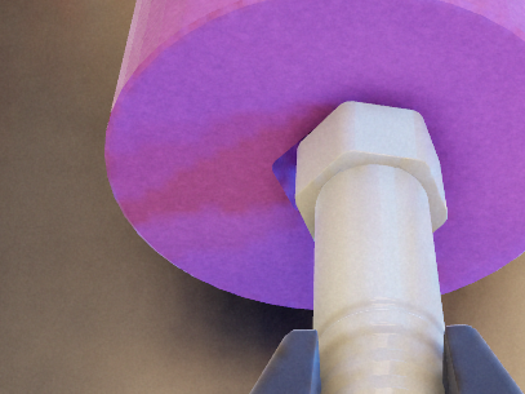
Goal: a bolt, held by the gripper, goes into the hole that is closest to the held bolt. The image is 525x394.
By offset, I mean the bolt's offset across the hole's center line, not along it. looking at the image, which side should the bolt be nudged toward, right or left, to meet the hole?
left
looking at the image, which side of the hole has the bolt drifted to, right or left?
right
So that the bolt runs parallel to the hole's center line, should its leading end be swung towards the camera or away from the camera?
towards
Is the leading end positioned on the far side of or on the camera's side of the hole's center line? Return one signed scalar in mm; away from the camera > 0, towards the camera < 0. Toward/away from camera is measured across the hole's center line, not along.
-7
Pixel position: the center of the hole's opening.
[348, 174]
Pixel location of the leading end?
[369, 157]
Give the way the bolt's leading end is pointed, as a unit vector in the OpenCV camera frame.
[-0.04, -0.51, 0.86]
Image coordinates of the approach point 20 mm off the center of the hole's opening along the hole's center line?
[351, 287]
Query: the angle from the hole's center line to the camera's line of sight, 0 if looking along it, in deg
48°
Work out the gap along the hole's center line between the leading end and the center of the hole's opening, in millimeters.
3 mm
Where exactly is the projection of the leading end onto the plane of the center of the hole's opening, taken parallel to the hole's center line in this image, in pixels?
[368, 141]
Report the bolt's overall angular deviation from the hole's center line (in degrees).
9°
